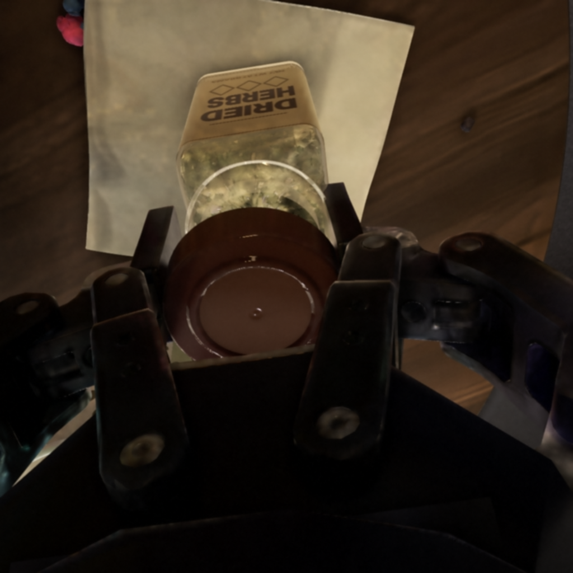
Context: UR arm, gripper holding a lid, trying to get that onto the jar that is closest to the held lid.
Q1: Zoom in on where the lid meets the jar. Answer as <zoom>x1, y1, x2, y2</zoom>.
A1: <zoom>70, 100, 390, 420</zoom>
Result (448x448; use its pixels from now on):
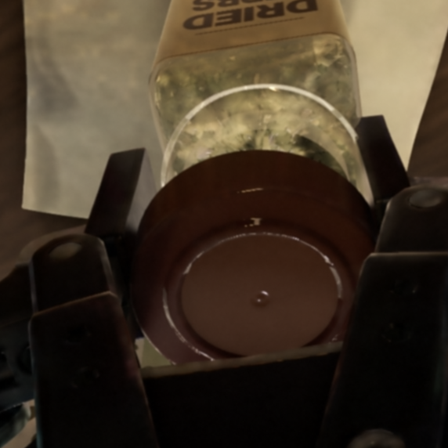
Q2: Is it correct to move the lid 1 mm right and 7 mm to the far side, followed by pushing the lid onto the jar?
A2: Not yet. That move goes the wrong way. Swing the lid's tail end 2° to the near side, pivoting on its leading end. Shift the lid 1 mm right and 7 mm to the near side. Then push it straight on.
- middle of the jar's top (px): [266, 208]
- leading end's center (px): [259, 256]
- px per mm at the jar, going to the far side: 4.7
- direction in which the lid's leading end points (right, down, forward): [-0.06, -0.59, 0.80]
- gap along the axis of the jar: 5 mm
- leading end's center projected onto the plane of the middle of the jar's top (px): [259, 241]
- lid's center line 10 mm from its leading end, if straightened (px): [259, 288]
